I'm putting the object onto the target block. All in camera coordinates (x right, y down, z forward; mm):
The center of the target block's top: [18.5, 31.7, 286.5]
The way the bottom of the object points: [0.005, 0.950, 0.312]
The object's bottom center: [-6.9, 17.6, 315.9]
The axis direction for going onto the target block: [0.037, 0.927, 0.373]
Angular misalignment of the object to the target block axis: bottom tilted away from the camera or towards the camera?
Towards
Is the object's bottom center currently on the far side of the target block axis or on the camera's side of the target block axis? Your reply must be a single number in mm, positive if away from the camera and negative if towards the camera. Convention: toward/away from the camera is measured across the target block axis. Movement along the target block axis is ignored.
32.5
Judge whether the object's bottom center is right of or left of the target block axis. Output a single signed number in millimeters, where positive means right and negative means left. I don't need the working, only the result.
-25.4
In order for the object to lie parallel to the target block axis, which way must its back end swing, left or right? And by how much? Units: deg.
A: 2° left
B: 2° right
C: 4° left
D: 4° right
A
